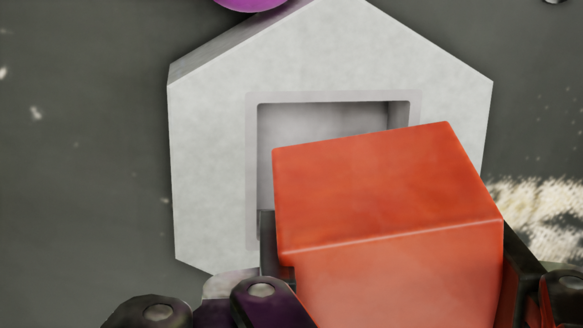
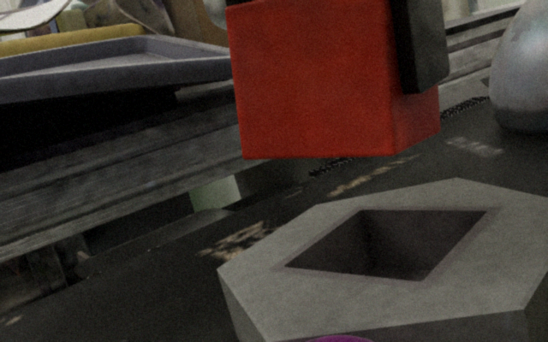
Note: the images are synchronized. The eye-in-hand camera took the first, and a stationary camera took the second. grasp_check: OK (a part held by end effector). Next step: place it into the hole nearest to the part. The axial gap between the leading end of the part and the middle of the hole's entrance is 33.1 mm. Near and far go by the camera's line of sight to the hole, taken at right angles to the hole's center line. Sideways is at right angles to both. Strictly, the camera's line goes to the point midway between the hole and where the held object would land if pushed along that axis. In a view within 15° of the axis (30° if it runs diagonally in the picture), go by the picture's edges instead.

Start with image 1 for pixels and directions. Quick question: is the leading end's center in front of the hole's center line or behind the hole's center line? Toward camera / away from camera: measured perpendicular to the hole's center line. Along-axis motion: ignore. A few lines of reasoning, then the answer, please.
Image 1: leading end at (366, 204), hole at (331, 172)
Image 2: leading end at (345, 145), hole at (385, 238)
Let g be the gap along the axis, d the offset away from image 1's camera, and s the offset to the right in image 1
s ≈ 5.1 mm
In image 1 it looks 12.3 mm out along the axis: 0.43 g + 0.9 d - 0.02 s = 12.3
In image 2 it looks 30.1 mm out along the axis: 0.93 g + 0.37 d + 0.05 s = 30.1
Solving: g = 32.9 mm, d = -1.9 mm
=> in front
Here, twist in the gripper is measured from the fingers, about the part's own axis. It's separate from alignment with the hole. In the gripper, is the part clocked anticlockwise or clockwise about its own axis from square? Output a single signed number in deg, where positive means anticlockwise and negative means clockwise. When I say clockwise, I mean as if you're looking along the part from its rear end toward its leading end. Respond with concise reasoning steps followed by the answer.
Across its leading end, its midline runs from (283, 217) to (450, 191)
Square in the fingers, that would run from (282, 206) to (449, 202)
So it's rolled about 9° anticlockwise
=> 9
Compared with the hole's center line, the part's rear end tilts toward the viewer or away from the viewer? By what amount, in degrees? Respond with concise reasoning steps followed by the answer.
If it were straight, the part would be seen about 30° from end-on
It's seen about 36° from end-on
Its rear end leans 36 - 30 = 6° away from the viewer, so its leading end points toward the viewer
=> 6 degrees away
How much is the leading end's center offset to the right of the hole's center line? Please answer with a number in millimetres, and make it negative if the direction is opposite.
5.1
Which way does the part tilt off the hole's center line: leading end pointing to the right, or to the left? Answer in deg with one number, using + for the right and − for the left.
7
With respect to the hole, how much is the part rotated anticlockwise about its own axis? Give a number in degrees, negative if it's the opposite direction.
11
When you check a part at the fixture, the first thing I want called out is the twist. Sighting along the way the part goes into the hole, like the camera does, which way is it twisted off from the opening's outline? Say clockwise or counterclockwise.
counterclockwise
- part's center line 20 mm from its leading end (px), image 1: (379, 249)
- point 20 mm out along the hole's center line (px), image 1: (344, 199)
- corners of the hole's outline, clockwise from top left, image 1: (256, 103), (410, 100), (397, 234), (256, 241)
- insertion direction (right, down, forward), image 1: [-0.13, -0.38, 0.92]
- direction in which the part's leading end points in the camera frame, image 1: [-0.06, -0.51, 0.86]
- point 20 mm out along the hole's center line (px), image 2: (371, 180)
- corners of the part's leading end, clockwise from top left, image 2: (241, 160), (312, 138), (441, 132), (394, 156)
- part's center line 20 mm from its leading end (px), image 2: (339, 80)
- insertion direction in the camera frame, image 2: [0.26, 0.94, 0.21]
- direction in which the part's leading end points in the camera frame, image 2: [0.11, 0.98, 0.16]
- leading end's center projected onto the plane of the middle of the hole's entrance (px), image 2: (369, 243)
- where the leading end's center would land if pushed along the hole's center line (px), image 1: (342, 160)
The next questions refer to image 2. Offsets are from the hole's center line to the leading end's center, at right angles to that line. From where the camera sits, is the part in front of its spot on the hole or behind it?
in front
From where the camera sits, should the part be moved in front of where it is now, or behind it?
behind
